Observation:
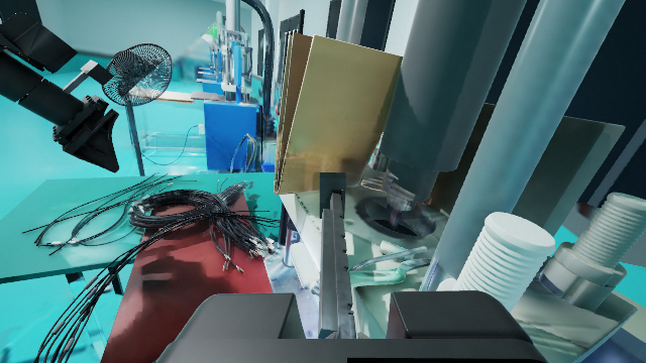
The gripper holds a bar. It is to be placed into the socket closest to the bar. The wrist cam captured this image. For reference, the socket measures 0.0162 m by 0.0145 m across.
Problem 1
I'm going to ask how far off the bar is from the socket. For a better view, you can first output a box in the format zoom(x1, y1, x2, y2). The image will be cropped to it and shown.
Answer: zoom(270, 150, 380, 260)
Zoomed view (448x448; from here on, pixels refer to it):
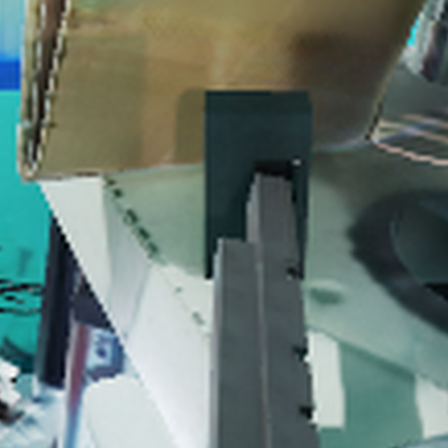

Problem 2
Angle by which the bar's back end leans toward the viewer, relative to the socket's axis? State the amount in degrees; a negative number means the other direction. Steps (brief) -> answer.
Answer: Leading end at (268, 193)
50 mm back along its center line: (274, 281)
If it were straight, that would be at (276, 279)
The difference has a component of 1.6 px away from the viewer
At about 3.03 px/mm, that's 1.6 / 3.03 = 0.5 mm
Its back end leans asin(0.5 / 50) = 1° that way, so its leading end points toward the viewer
Answer: -1

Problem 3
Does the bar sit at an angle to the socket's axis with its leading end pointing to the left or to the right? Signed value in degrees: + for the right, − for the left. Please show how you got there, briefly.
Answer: Leading end at (268, 193)
50 mm back along its center line: (274, 281)
If it were straight, that would be at (276, 279)
The difference has a component of 2.4 px to the left
At about 3.59 px/mm, that's 2.4 / 3.59 = 0.7 mm
Its back end leans asin(0.7 / 50) = 1° that way, so its leading end points to the right
Answer: 1

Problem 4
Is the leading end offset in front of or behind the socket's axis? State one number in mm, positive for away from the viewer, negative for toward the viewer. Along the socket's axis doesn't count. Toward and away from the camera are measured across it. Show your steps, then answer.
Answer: Leading end at (268, 193), socket at (275, 182)
Gap along the axis ≈ 12.7 mm
Pushed straight in, it lands at (266, 176)
Its miss has a component of 7.4 px toward the viewer
Scale that way ≈ 2.63 px/mm
Offset = 7.4 / 2.63 = 2.8 mm
Answer: -2.8

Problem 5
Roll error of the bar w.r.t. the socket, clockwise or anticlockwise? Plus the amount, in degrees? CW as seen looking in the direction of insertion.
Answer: Can't tell exactly from this view: probably between 22° clockwise and 6° anticlockwise. A closer look or another angle would help.

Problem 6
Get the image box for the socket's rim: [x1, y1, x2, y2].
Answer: [253, 161, 297, 203]

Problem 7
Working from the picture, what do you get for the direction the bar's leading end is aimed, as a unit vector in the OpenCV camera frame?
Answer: [0.01, -0.42, 0.91]

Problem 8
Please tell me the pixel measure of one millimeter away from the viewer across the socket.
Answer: 2.6

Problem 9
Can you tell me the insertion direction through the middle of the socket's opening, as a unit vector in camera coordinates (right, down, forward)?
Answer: [0.00, -0.41, 0.91]

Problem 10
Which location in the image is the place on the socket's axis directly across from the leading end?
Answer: (277, 200)
